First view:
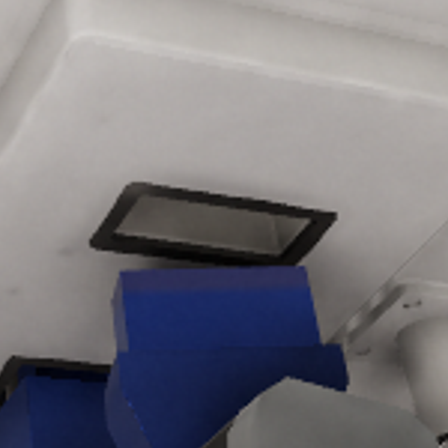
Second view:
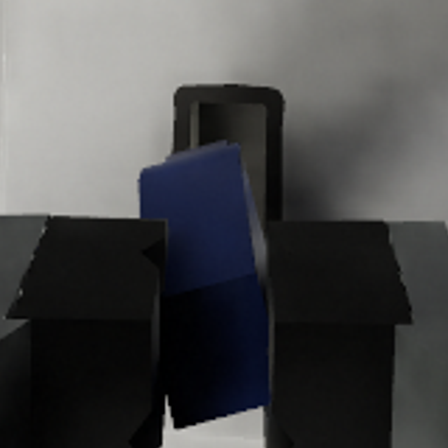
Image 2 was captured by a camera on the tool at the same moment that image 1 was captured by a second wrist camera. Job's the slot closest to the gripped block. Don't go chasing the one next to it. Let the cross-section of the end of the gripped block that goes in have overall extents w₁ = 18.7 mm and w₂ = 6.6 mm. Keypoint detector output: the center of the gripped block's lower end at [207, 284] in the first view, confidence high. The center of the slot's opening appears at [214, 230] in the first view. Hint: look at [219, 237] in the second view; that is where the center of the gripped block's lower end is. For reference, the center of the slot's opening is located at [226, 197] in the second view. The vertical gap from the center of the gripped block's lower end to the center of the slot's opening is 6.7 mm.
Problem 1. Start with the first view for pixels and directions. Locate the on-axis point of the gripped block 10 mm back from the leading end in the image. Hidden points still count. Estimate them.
[222, 380]
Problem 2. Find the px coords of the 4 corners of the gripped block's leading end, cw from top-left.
[119, 270], [306, 266], [290, 296], [111, 301]
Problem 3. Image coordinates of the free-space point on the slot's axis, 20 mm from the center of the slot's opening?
[249, 413]
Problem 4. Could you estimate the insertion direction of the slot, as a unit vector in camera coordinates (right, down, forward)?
[-0.11, -0.72, 0.69]
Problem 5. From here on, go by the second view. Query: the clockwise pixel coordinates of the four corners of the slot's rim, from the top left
[189, 101], [267, 103], [263, 294], [185, 291]
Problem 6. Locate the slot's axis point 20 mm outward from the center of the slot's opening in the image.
[211, 262]
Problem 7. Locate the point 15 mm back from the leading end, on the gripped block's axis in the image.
[217, 292]
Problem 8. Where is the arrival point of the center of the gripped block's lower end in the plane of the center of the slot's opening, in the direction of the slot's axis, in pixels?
[224, 216]
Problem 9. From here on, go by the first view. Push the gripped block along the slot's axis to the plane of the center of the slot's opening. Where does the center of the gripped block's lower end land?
[197, 226]
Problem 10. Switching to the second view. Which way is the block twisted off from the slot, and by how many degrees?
Counterclockwise, 16°
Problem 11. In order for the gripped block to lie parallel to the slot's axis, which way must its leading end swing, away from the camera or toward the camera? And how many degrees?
1° toward
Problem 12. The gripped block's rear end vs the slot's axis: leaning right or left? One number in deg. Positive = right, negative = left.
3
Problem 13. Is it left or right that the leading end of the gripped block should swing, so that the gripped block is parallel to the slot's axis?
right
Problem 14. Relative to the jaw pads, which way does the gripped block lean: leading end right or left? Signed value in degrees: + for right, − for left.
0
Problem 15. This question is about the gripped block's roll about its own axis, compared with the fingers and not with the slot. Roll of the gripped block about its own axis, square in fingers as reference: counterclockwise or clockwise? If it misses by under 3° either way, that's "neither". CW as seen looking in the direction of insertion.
counterclockwise
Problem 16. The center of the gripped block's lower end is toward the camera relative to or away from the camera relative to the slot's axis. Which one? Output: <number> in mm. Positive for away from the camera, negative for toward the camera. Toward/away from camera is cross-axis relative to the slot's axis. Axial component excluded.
2
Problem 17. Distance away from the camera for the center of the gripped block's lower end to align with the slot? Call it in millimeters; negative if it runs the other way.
-2
